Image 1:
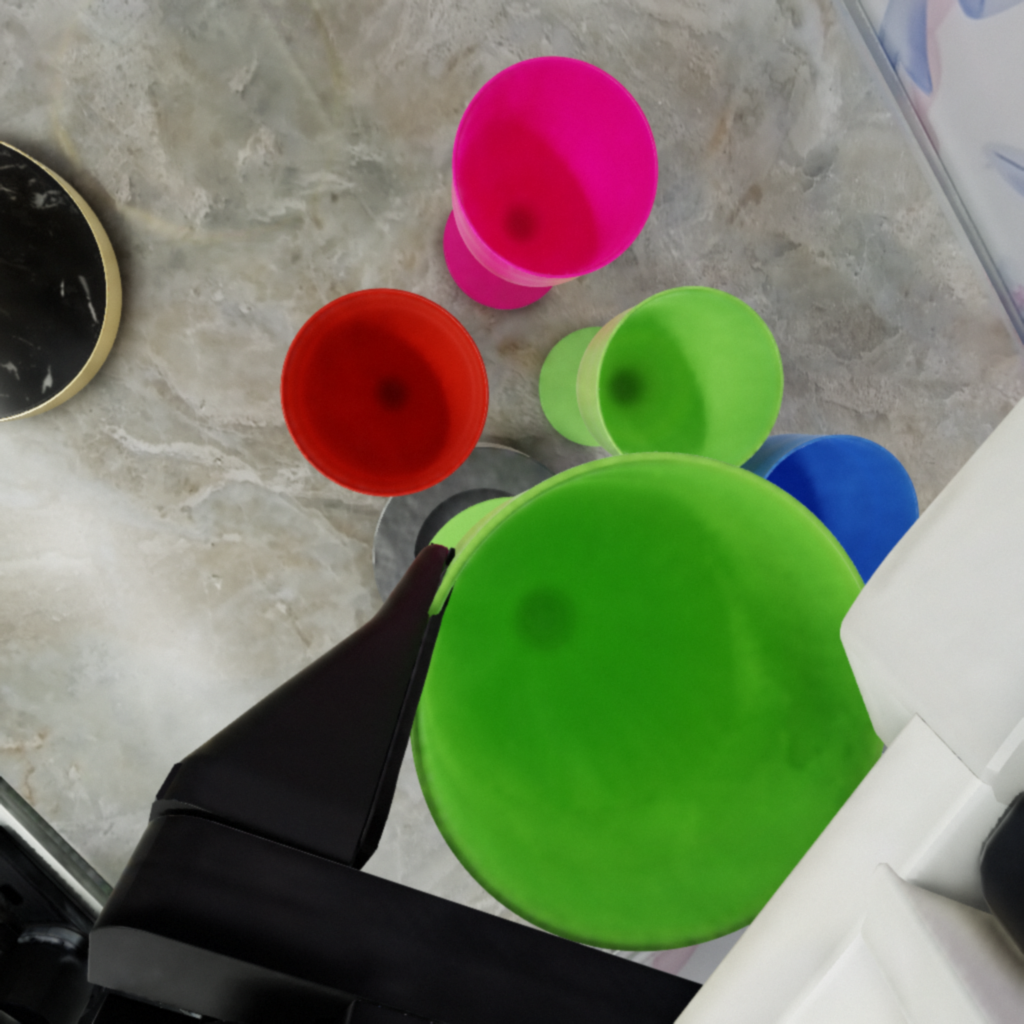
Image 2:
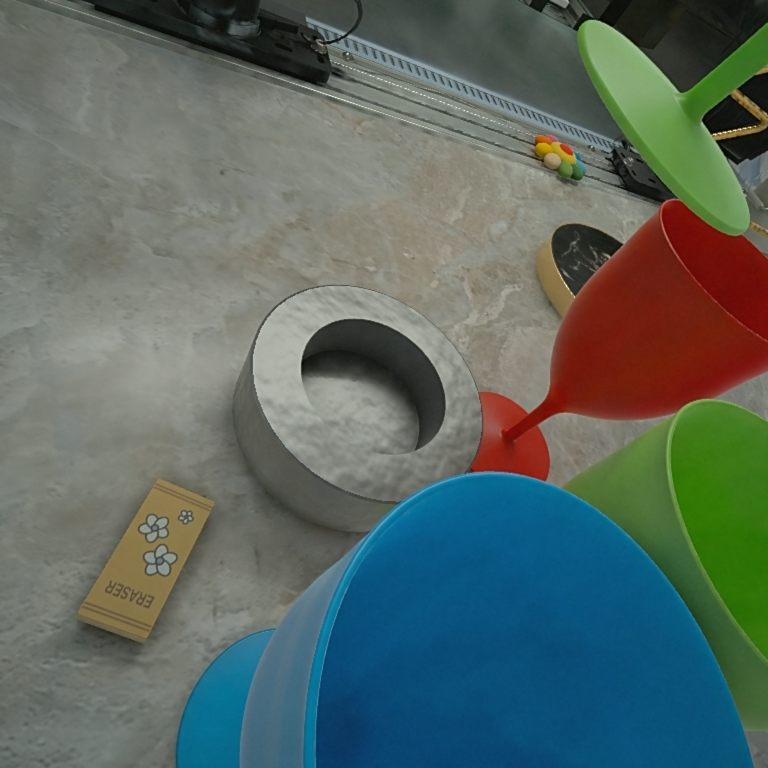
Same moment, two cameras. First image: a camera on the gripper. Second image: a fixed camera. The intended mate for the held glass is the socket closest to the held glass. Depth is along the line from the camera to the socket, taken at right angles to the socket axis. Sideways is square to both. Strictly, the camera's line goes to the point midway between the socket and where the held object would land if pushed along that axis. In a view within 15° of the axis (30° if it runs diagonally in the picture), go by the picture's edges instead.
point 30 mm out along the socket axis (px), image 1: [488, 568]
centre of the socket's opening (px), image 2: [377, 382]
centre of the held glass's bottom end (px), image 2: [664, 128]
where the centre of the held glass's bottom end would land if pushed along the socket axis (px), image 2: [412, 398]
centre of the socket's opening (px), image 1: [483, 556]
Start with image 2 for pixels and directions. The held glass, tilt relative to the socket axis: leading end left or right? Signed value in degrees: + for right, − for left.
-9
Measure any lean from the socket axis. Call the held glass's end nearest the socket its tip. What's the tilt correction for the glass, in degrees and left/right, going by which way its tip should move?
9° right
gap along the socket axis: 159.2 mm
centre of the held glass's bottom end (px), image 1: [513, 595]
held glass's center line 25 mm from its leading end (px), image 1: [523, 602]
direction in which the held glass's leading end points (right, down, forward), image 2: [-0.55, 0.41, 0.73]
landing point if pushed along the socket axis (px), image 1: [476, 522]
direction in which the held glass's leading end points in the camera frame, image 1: [-0.14, 0.00, 0.99]
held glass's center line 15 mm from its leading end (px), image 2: [716, 85]
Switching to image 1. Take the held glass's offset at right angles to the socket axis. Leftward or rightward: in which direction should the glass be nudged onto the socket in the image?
Rightward
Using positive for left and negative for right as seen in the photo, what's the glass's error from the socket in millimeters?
+3.7 mm
